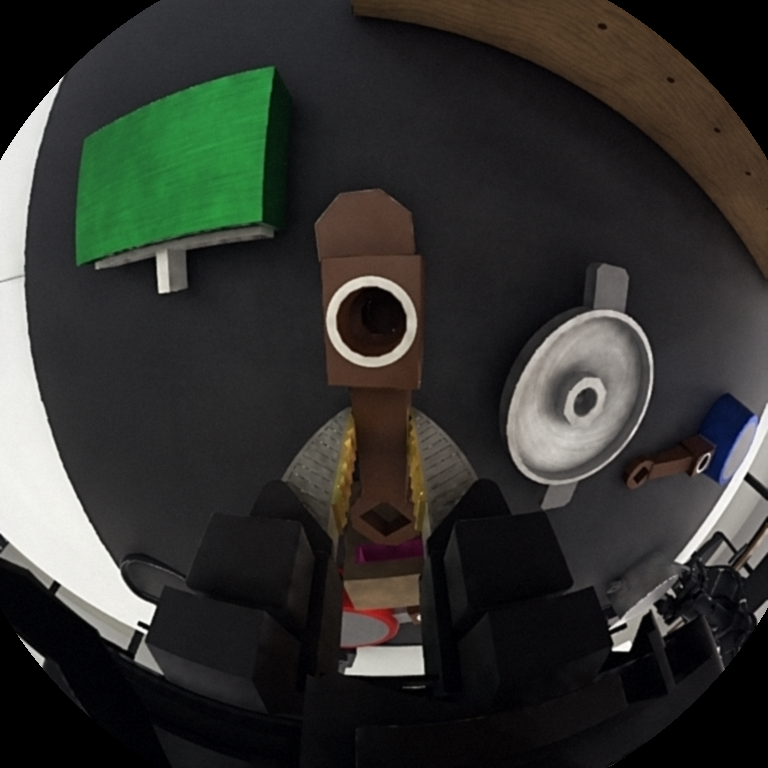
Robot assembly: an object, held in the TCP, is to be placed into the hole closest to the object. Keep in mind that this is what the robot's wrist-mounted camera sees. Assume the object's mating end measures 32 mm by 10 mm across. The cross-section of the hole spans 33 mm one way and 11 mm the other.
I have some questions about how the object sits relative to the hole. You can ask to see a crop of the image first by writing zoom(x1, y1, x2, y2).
zoom(220, 270, 560, 610)
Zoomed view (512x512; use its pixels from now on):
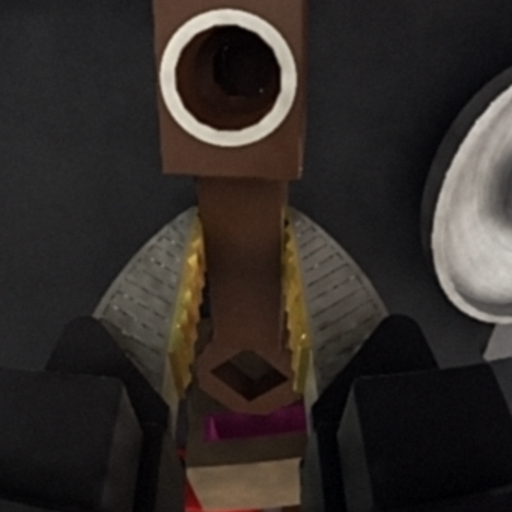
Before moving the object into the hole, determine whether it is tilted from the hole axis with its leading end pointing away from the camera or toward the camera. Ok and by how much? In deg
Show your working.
Leading end at x=251, y=402
50 mm back along its center line: x=250, y=277
If it were straight, that would be at x=228, y=283
The difference has a component of 3.0 px away from the camera
At about 2.17 px/mm, that's 3.0 / 2.17 = 1.4 mm
Its rear end leans asin(1.4 / 50) = 2° that way, so its leading end points toward the camera
=> 2° toward
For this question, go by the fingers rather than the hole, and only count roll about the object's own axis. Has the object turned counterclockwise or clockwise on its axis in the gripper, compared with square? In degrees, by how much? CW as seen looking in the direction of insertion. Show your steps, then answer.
Across its leading end, its midline runs from x=231, y=400 to x=272, y=404
Square in the fingers, that would run from x=231, y=403 to x=272, y=402
So it's rolled about 9° clockwise
=> 9° clockwise
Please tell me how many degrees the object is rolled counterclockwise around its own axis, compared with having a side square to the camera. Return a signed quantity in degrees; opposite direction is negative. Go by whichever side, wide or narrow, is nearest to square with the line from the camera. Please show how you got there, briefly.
Across its leading end, its midline runs from x=231, y=400 to x=272, y=404
Square to the camera, that would run from x=231, y=402 to x=272, y=402
So it's rolled about 9° clockwise
=> -9
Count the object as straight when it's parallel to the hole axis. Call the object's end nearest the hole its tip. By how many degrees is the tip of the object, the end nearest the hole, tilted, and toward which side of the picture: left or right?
7° to the left
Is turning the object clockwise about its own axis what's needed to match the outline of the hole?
No
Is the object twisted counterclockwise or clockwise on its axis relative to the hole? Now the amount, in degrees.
11° clockwise
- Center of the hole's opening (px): x=258, y=422
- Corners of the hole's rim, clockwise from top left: x=211, y=415, x=304, y=404, x=308, y=429, x=210, y=439
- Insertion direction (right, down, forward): [0.13, 0.92, 0.38]
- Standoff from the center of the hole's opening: 11.9 mm
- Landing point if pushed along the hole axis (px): x=255, y=423
